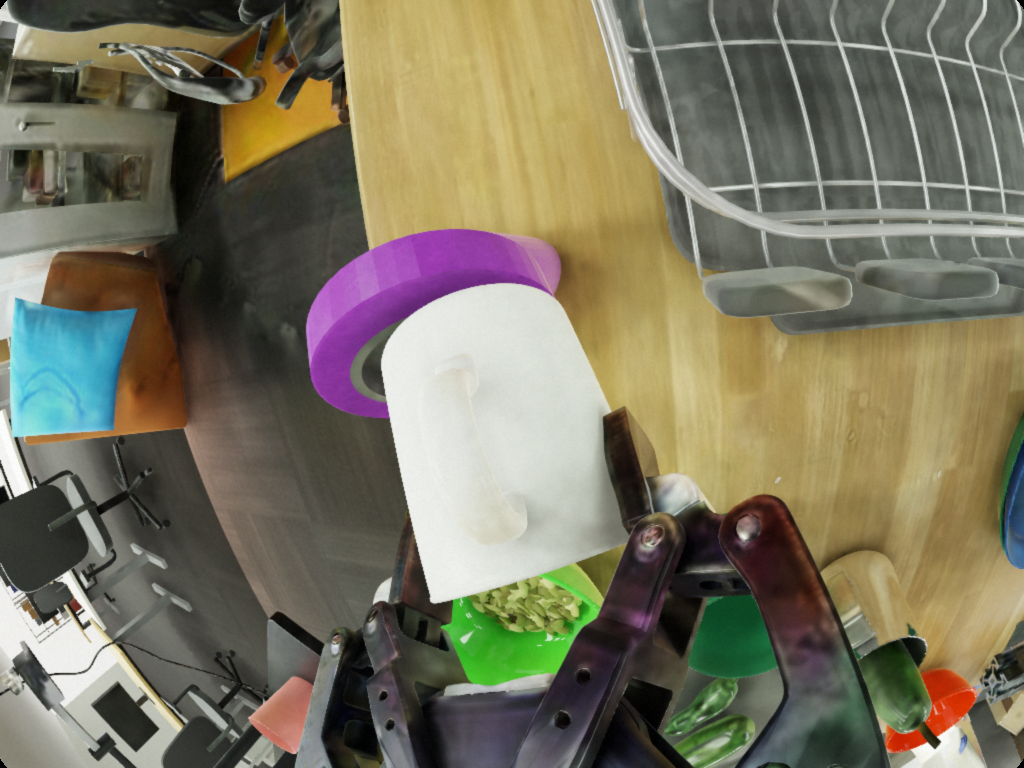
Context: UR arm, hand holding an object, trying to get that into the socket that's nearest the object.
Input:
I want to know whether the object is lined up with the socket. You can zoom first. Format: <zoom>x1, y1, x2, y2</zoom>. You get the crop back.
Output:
<zoom>240, 10, 850, 620</zoom>
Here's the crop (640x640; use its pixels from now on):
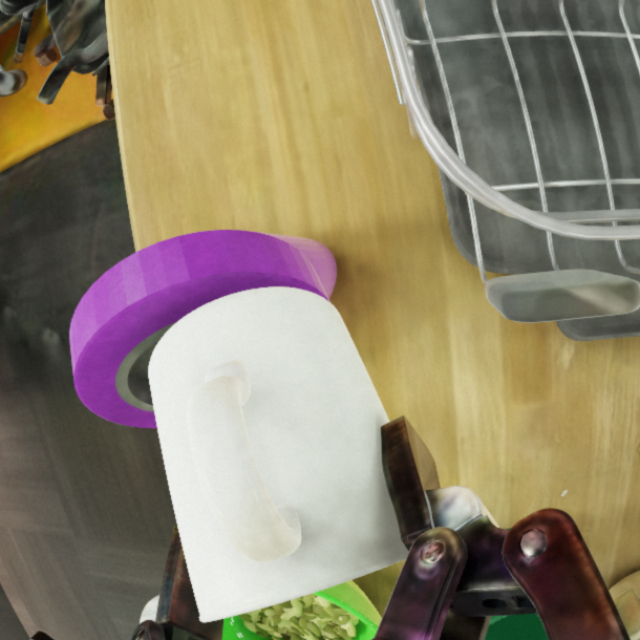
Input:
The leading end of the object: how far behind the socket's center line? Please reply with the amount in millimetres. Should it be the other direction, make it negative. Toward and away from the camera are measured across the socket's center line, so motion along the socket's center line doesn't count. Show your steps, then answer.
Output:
Leading end at (243, 341), socket at (210, 367)
Gap along the axis ≈ 11.4 mm
Pushed straight in, it lands at (234, 316)
Its miss has a component of 41.8 px toward the viewer
Scale that way ≈ 1.39 px/mm
Offset = 41.8 / 1.39 = 30.1 mm
=> -30.1
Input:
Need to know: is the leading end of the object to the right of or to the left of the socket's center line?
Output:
right
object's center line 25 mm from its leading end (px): (263, 406)
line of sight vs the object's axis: 59 deg
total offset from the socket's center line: 33.5 mm
